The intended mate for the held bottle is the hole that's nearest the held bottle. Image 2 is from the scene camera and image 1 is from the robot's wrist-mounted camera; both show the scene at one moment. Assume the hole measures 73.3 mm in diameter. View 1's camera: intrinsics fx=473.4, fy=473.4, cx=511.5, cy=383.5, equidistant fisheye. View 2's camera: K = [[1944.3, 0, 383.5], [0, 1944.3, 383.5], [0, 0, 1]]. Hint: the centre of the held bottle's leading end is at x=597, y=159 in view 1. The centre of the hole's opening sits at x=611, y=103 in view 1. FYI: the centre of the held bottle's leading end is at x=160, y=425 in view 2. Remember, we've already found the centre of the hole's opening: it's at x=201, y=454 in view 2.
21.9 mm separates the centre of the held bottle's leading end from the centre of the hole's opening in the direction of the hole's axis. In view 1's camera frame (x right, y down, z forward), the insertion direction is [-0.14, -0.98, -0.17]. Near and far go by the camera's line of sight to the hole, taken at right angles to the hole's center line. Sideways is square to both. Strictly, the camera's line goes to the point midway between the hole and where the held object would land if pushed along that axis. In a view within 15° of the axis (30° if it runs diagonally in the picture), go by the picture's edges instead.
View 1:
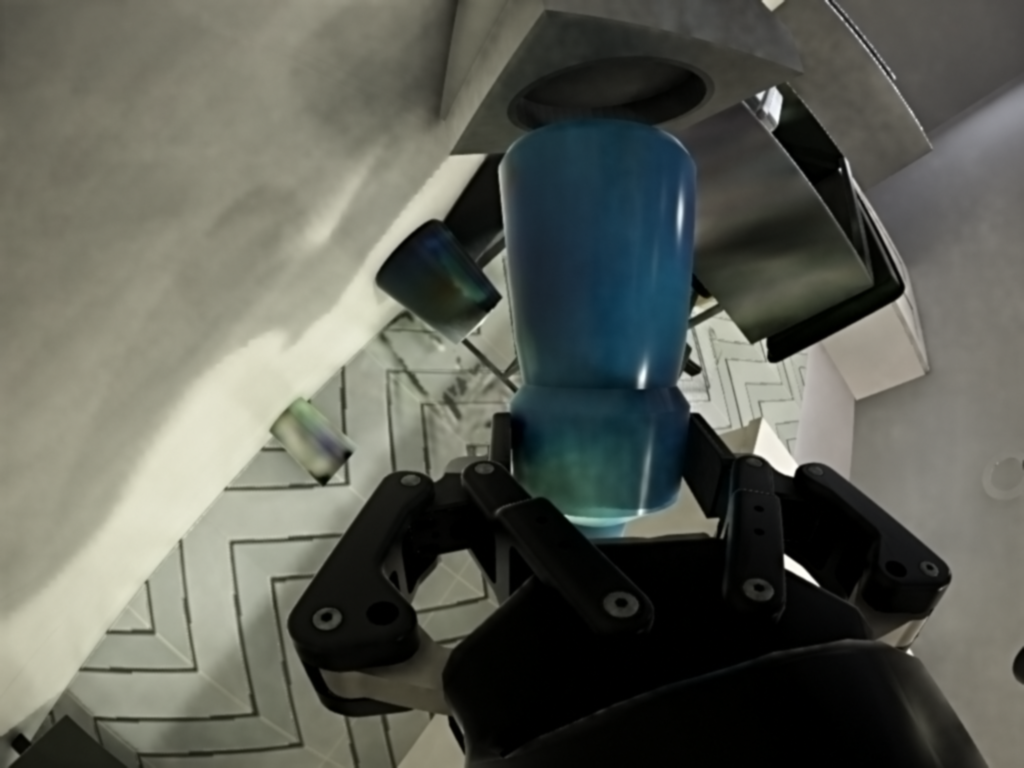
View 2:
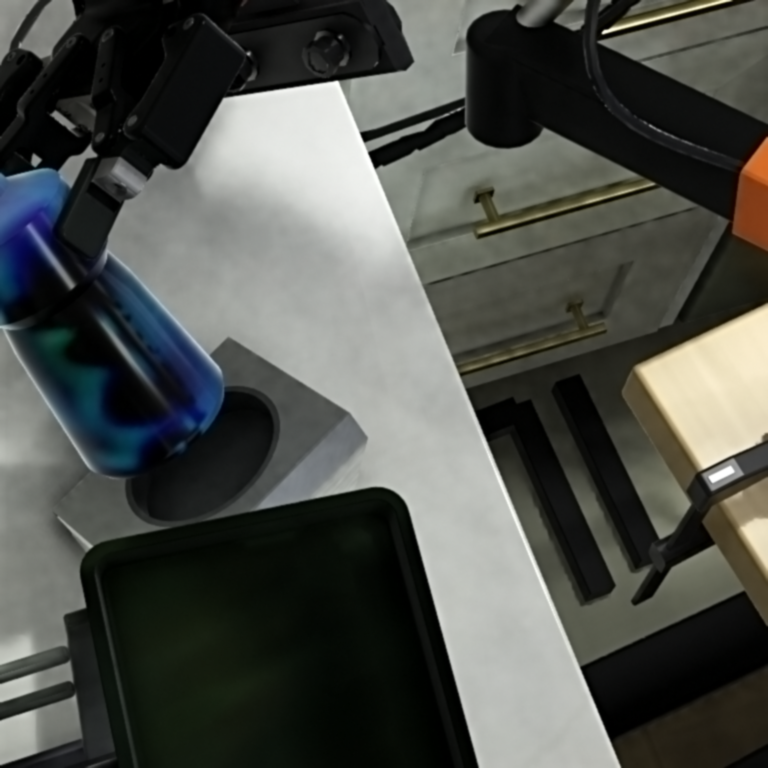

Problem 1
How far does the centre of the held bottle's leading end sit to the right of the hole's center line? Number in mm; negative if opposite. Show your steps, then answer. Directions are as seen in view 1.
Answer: Leading end at x=597, y=159, hole at x=611, y=103
Gap along the axis ≈ 21.9 mm
Pushed straight in, it lands at x=587, y=106
Its miss has a component of 24.6 px left
Scale that way ≈ 2.62 px/mm
Offset = 24.6 / 2.62 = 9.4 mm
Answer: -9.4
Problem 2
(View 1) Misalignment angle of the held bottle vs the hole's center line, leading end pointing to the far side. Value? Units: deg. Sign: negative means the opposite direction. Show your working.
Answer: If it were straight, the held bottle would be seen about 74° from end-on
It's seen about 67° from end-on
Its tail end leans 74 - 67 = 7° to the near side, so its leading end points to the far side
Answer: 7
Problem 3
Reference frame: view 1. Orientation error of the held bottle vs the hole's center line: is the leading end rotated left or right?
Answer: Right
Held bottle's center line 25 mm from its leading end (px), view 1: x=599, y=222
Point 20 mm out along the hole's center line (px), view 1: x=621, y=151
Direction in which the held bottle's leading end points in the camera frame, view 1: [0.00, -1.00, -0.07]
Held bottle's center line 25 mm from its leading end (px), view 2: x=129, y=384
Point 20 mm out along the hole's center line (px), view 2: x=179, y=427
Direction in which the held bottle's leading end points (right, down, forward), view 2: [0.49, 0.72, 0.50]
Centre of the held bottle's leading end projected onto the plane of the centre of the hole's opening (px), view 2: x=185, y=455
